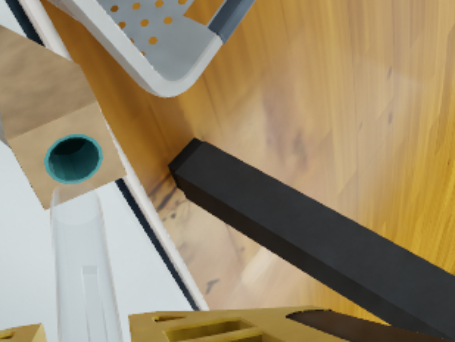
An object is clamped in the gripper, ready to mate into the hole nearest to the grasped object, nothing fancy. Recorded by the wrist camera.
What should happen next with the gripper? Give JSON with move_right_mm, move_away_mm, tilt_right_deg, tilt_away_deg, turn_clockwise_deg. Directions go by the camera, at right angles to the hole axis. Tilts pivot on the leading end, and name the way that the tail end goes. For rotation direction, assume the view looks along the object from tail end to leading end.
{"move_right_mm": 2.7, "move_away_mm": -3.4, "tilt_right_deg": 8, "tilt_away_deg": 0, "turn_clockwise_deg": 0}
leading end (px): [74, 197]
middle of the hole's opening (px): [73, 159]
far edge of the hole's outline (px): [80, 179]
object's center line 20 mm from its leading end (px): [81, 259]
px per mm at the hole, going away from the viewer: 3.4
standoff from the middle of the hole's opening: 9.7 mm
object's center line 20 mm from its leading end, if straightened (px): [93, 255]
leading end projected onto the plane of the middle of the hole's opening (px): [67, 174]
